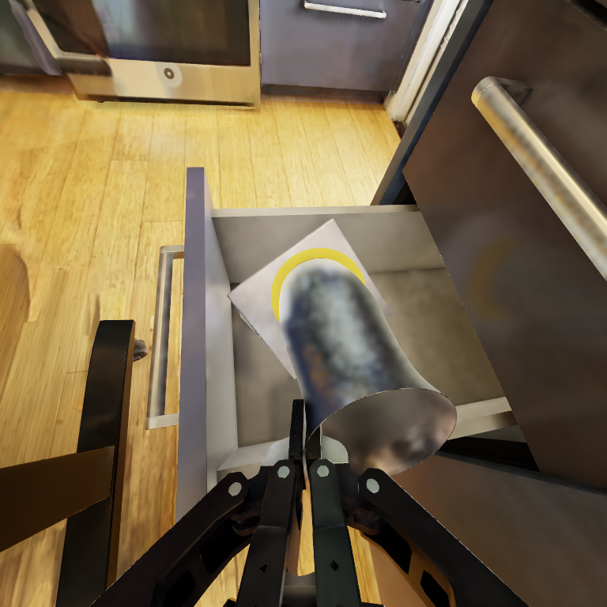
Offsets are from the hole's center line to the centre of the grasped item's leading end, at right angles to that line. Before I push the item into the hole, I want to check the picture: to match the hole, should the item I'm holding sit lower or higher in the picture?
lower

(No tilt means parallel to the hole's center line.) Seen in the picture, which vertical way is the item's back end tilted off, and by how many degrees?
Down, 17°

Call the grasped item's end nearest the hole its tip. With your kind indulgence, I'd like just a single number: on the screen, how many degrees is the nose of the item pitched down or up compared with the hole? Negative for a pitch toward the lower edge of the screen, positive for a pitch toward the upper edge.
+17°

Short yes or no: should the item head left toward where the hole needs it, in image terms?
No

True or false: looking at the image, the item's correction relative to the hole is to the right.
True

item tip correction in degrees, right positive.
5
